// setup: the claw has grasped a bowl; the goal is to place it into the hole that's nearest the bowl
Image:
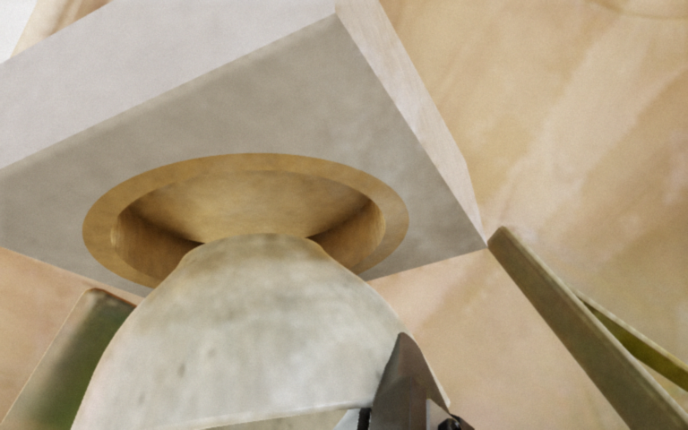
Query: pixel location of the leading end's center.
[253, 262]

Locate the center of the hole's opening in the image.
[254, 243]

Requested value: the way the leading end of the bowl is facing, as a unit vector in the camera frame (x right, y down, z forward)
[-0.14, -0.90, 0.41]

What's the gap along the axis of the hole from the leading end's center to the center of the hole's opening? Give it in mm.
1.7 mm

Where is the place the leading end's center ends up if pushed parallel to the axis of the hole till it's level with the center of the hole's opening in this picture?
[253, 257]

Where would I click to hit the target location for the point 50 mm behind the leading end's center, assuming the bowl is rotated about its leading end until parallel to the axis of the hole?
[259, 412]

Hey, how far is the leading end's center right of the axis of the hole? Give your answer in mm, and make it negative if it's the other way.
-0.4

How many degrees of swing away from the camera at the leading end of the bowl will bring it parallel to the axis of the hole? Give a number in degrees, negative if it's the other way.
3.1

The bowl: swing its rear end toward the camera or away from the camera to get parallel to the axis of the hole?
Toward

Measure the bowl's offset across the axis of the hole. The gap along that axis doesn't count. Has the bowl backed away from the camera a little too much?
Yes

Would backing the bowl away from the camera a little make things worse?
Yes

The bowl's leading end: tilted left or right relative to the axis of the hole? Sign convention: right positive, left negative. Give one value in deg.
-2.1

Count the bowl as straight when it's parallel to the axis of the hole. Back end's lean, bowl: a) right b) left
a
